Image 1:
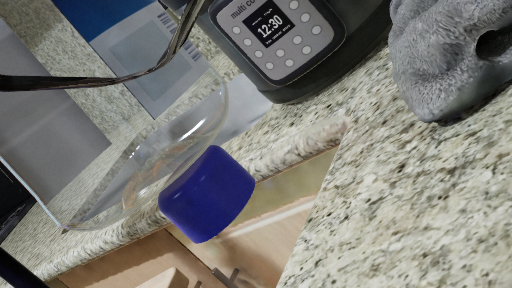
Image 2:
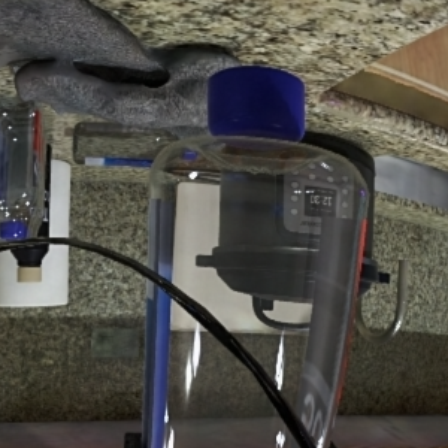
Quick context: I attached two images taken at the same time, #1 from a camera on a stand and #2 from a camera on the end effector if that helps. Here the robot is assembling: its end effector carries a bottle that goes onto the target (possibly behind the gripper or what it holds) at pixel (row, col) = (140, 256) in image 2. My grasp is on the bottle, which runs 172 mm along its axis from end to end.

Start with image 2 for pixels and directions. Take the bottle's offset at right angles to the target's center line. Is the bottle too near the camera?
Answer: Yes
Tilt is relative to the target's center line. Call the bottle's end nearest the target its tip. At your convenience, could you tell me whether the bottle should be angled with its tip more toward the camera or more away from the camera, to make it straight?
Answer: Away
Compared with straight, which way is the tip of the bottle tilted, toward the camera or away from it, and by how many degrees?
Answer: Toward the camera, 8°
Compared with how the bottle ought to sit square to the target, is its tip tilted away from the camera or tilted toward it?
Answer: Toward it
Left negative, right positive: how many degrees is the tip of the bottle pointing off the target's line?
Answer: 2°
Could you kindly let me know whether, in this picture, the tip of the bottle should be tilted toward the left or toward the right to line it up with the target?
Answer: The tip should be tilted toward the left.
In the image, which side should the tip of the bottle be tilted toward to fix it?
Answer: Left
